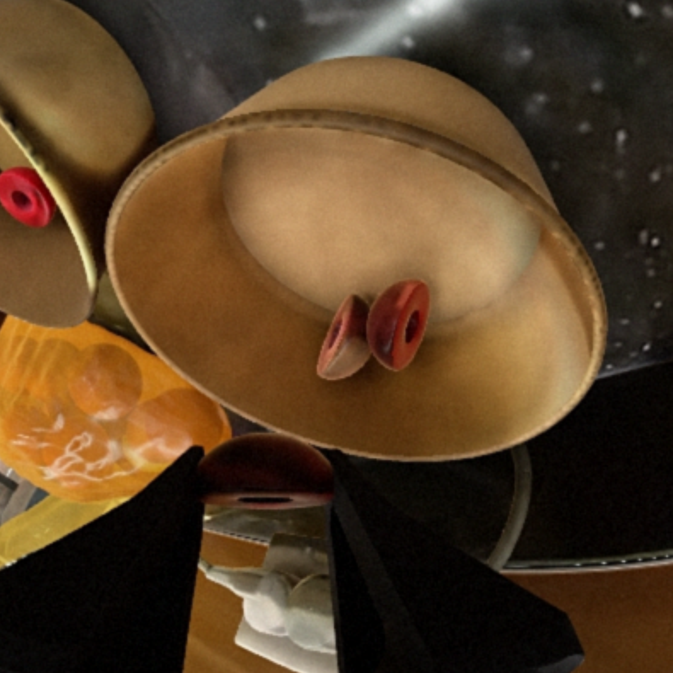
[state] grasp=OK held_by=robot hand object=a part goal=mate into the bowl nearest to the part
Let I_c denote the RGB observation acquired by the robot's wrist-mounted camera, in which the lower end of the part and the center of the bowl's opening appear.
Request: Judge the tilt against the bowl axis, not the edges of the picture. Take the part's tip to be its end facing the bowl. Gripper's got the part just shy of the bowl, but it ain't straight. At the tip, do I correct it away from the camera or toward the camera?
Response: Away

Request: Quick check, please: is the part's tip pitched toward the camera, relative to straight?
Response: Yes

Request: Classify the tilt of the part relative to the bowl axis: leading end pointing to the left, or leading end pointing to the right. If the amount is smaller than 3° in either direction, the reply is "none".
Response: Left

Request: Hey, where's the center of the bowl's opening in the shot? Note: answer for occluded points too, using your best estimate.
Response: (335, 359)

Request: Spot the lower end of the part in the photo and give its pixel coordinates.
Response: (265, 435)

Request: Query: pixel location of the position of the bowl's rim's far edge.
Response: (300, 438)

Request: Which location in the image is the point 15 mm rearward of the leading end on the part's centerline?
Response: (265, 495)

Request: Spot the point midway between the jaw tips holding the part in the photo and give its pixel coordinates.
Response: (265, 465)

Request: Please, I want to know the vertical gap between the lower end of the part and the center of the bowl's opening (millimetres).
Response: 26.7 mm

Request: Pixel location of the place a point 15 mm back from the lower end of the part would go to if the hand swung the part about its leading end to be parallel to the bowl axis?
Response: (244, 490)

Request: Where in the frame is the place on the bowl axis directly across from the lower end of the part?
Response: (306, 447)

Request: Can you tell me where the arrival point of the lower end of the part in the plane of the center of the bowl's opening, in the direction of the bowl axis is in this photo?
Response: (297, 349)
